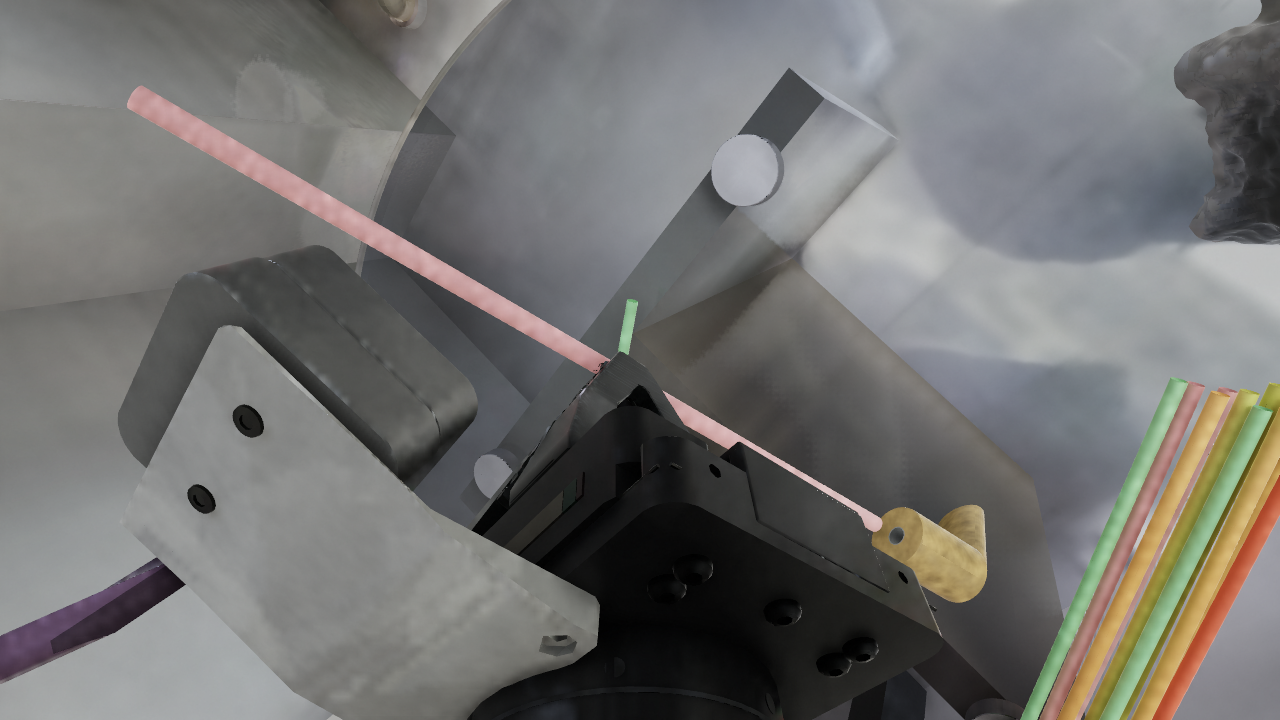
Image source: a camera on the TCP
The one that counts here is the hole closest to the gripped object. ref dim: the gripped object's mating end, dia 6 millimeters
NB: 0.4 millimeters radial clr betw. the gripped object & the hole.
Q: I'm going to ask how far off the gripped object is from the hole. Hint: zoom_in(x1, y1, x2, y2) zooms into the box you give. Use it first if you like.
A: zoom_in(840, 480, 940, 580)
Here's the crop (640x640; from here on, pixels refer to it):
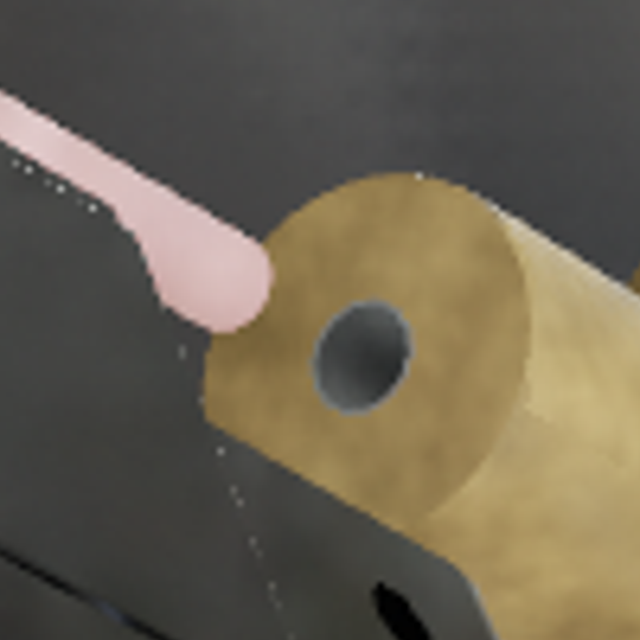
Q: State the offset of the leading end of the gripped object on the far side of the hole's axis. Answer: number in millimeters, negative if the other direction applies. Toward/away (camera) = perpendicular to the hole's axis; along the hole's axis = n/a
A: -1
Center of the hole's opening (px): (361, 356)
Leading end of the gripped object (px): (229, 283)
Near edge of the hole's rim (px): (399, 379)
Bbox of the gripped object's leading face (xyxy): [188, 237, 271, 331]
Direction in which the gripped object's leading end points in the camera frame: [0.78, 0.47, 0.41]
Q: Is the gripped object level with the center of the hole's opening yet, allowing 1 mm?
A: No
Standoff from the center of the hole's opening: 12 mm
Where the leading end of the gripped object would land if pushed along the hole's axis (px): (365, 365)
